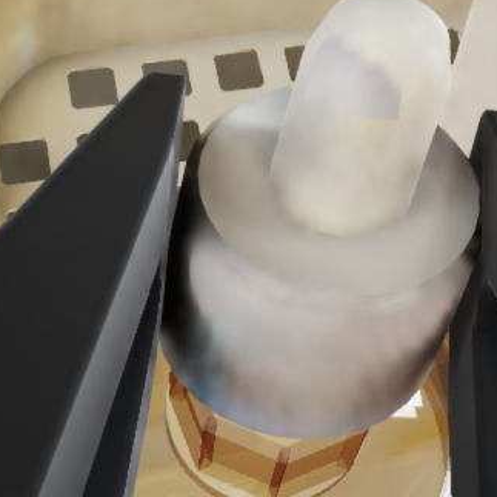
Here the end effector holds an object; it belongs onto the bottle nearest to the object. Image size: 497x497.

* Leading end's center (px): (300, 313)
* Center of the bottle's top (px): (285, 351)
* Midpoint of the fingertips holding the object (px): (326, 150)
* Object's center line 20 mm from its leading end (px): (334, 154)
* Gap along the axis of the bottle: 6 mm
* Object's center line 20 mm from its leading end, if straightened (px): (327, 211)
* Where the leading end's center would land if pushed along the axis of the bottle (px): (294, 336)

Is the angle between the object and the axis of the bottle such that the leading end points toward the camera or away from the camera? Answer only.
Toward

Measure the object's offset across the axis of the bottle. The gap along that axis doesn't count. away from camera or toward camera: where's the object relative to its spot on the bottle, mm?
away from camera, 1 mm

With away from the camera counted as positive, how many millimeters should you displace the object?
-1 mm
